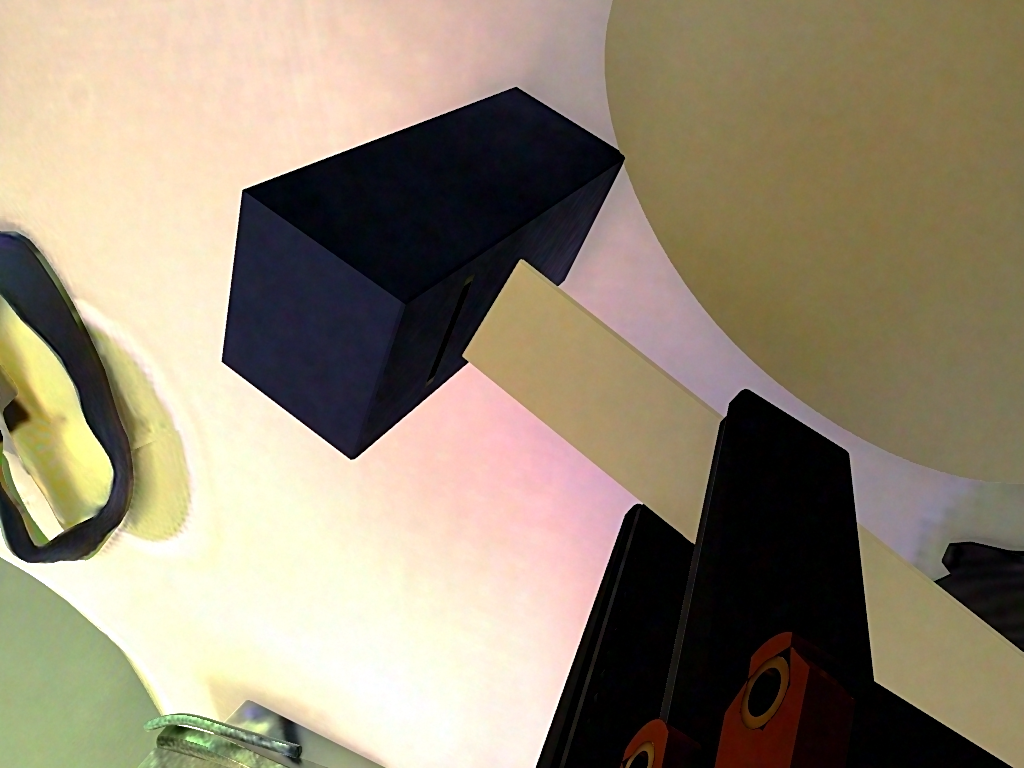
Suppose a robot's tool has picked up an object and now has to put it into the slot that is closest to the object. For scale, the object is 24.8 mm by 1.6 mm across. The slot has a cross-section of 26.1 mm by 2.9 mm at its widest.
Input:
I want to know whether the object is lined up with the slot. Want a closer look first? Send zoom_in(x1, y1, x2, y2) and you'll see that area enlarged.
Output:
zoom_in(360, 110, 870, 620)
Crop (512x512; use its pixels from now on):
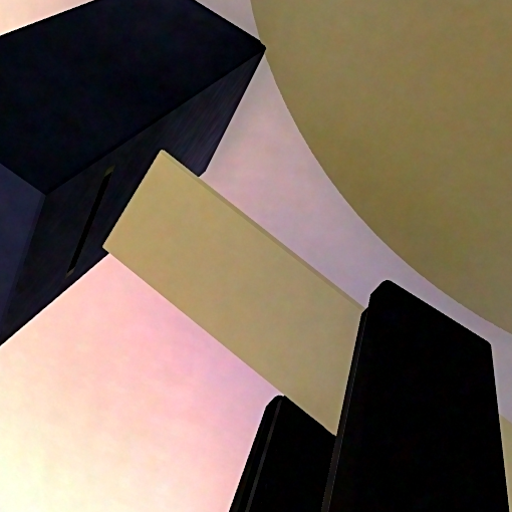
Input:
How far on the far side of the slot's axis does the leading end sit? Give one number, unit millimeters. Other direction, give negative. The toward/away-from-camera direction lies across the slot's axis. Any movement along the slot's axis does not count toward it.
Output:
-4.2
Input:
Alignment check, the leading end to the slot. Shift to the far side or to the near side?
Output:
Far side
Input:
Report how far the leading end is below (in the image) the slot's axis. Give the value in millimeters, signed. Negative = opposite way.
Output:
-8.5
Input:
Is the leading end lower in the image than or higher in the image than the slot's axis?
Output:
Higher
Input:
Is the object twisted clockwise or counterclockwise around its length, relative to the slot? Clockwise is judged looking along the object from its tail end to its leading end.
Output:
Clockwise
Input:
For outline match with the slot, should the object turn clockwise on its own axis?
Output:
No
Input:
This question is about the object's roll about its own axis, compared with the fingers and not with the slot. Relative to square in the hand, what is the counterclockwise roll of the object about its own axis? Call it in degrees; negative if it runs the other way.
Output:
-3
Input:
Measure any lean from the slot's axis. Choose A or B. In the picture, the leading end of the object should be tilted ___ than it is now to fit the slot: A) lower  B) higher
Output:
A
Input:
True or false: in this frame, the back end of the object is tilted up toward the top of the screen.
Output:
False
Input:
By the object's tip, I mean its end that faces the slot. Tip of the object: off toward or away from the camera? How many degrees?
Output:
Toward, 3°
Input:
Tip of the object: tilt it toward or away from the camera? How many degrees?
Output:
Away, 3°
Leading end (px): [130, 200]
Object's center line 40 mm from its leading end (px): [298, 334]
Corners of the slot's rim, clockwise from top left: [104, 177], [112, 171], [74, 266], [66, 273]
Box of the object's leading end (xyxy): [101, 149, 162, 246]
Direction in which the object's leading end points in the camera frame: [-0.77, -0.63, 0.11]
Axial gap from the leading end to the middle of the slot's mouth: 5.3 mm
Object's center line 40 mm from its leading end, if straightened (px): [308, 322]
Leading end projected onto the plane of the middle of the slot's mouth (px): [108, 185]
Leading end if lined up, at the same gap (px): [110, 239]
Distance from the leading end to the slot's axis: 9.5 mm
